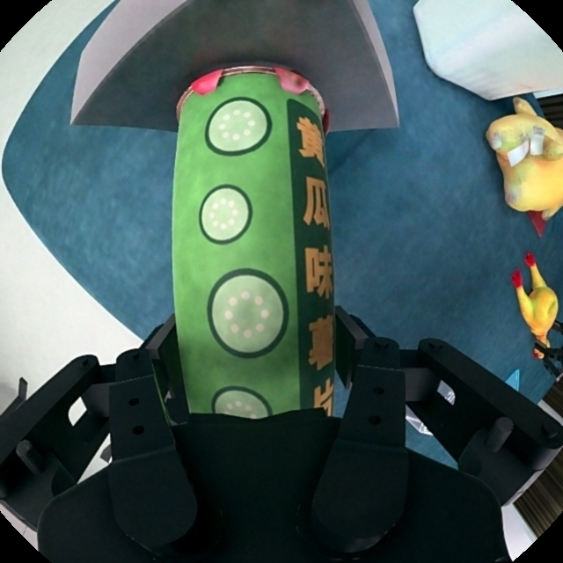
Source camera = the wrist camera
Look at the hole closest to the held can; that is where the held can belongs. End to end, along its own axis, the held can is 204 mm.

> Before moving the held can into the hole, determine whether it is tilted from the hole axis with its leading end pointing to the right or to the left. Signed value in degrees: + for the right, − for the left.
1.9
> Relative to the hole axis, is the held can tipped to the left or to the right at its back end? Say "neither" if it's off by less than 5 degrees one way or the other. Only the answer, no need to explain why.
neither
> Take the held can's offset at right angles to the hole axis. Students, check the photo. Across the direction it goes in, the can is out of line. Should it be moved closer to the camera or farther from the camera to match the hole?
Farther
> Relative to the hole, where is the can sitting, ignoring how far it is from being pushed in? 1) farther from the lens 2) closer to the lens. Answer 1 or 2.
2
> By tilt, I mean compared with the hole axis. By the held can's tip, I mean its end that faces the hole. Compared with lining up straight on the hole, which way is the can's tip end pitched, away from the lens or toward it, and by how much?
Away from the lens, 15.4°
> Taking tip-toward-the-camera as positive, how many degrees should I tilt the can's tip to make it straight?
15.4 degrees
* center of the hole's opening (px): [243, 97]
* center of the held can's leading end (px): [252, 115]
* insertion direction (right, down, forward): [-0.05, -0.95, -0.30]
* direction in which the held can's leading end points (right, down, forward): [-0.04, -1.00, -0.03]
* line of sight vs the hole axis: 64.9 degrees
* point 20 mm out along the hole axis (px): [244, 133]
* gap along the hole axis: 12 mm
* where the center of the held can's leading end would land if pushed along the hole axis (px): [251, 93]
